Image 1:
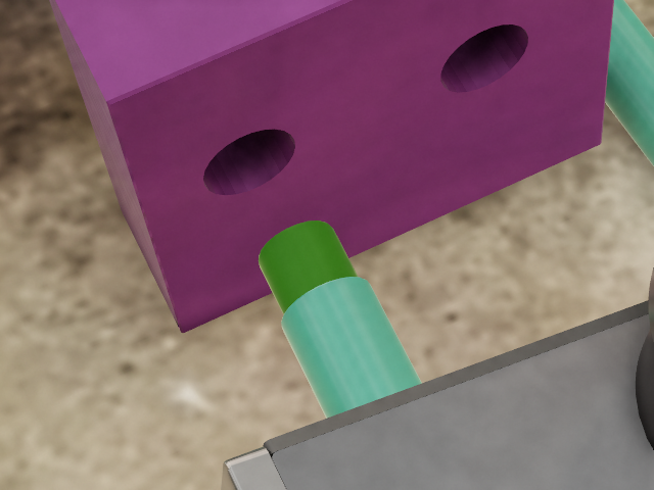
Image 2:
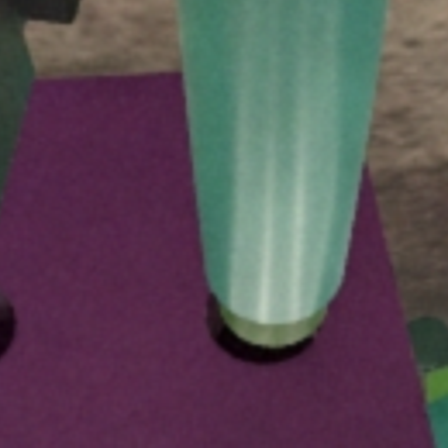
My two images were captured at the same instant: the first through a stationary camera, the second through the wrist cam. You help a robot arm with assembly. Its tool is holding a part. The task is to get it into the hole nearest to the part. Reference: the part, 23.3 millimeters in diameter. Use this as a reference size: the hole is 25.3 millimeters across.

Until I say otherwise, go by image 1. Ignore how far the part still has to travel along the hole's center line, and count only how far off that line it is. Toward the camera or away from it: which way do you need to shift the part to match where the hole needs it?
Away
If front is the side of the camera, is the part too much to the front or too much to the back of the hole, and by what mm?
Too much to the front, 8 mm.
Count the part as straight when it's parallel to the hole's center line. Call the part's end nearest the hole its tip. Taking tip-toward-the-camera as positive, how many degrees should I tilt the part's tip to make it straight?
-2 degrees
